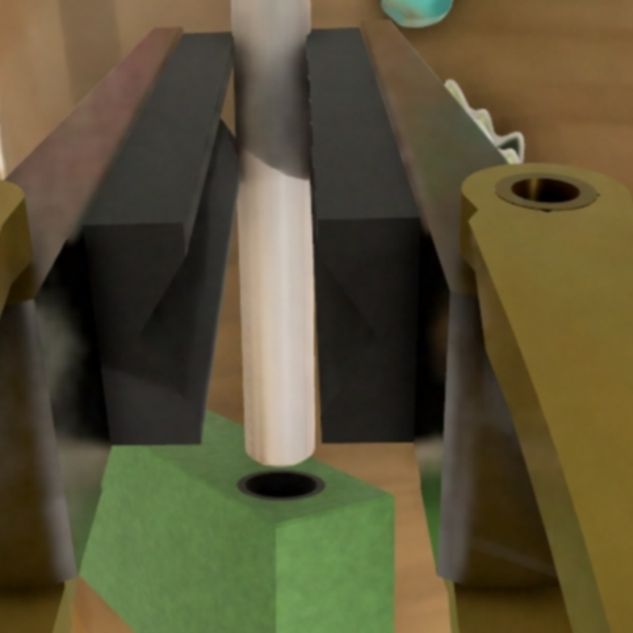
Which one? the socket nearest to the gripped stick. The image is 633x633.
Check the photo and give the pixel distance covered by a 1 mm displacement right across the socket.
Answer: 6.1
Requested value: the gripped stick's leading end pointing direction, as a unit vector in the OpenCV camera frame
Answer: [0.03, 0.97, 0.26]
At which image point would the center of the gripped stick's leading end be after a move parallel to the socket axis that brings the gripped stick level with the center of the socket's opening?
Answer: (280, 492)
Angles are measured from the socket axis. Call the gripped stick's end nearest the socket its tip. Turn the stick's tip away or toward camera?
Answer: toward
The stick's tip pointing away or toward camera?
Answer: away
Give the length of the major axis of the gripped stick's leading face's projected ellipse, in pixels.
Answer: 69 px
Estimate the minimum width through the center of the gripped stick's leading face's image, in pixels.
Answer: 36 px
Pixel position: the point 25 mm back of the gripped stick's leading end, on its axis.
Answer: (277, 302)
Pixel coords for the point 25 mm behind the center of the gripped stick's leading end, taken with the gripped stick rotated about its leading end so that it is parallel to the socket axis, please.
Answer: (279, 293)
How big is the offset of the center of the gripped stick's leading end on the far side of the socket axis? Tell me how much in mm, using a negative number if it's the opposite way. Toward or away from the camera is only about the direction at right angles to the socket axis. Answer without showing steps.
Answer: -3.9
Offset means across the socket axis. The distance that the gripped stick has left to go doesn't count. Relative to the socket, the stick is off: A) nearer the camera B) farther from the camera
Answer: A
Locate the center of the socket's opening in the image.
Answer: (281, 484)
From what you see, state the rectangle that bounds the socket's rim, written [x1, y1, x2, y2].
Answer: [245, 472, 317, 497]
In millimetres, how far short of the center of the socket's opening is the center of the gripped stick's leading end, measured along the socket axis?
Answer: 6.8 mm
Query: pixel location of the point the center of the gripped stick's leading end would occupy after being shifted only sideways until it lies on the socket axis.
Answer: (280, 443)
